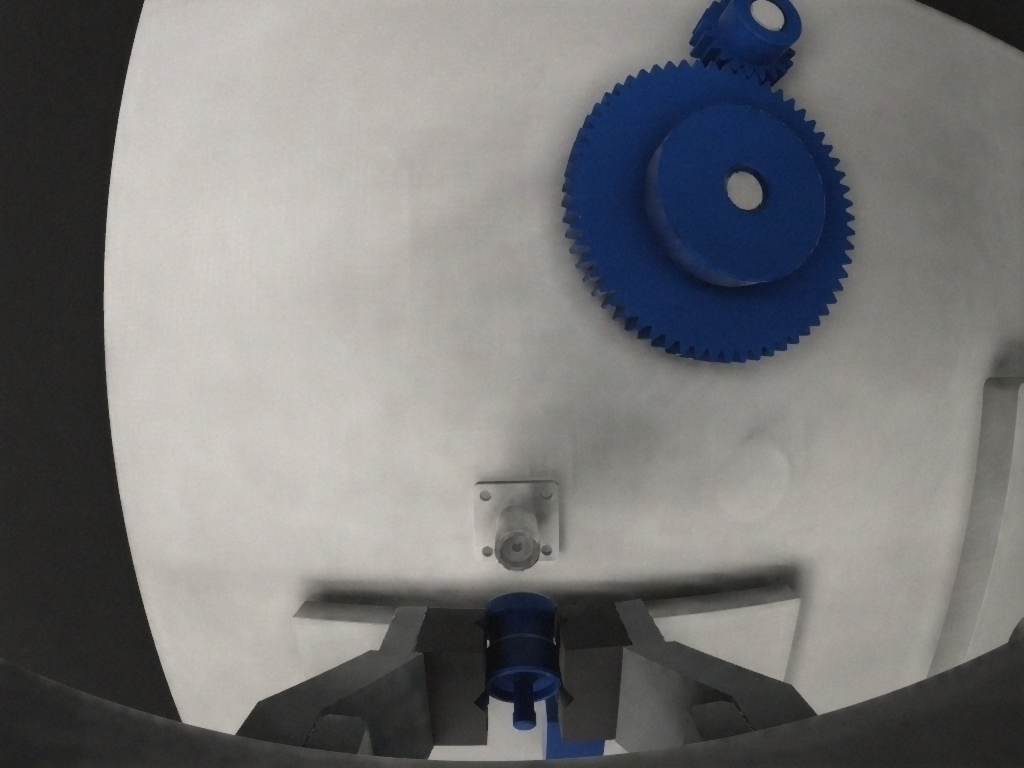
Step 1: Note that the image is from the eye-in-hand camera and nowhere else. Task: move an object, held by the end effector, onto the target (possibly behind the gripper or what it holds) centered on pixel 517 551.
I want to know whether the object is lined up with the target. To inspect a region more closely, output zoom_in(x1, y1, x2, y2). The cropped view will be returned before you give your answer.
zoom_in(410, 428, 750, 768)
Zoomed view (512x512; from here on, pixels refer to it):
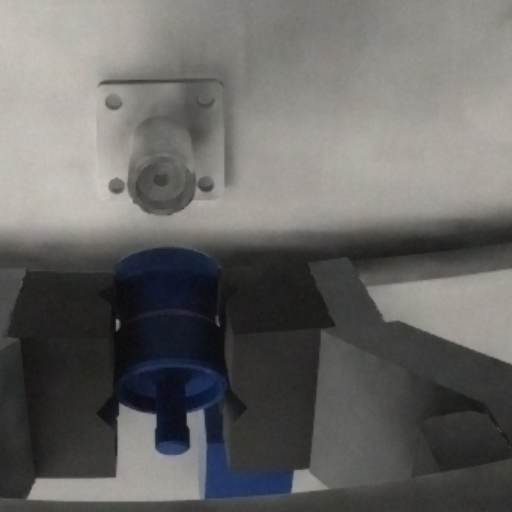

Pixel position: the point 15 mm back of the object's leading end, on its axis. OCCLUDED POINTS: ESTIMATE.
[170, 393]

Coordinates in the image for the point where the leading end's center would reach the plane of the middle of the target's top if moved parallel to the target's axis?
[165, 250]

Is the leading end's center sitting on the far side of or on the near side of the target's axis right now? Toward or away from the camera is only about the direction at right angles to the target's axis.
Far side

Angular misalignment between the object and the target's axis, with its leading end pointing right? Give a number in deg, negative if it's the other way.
-1

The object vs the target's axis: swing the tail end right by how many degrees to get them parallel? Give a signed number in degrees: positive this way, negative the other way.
-1

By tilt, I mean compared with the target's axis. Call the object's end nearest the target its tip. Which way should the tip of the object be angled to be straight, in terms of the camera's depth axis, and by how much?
Away from the camera, 24°

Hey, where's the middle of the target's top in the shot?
[161, 186]

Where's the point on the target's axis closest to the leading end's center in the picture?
[162, 212]

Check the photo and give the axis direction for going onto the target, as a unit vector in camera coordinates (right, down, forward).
[0.00, -0.09, 1.00]

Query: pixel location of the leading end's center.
[165, 280]

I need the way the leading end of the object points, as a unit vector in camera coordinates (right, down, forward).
[-0.02, -0.49, 0.87]

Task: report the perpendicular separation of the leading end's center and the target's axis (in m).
0.0088
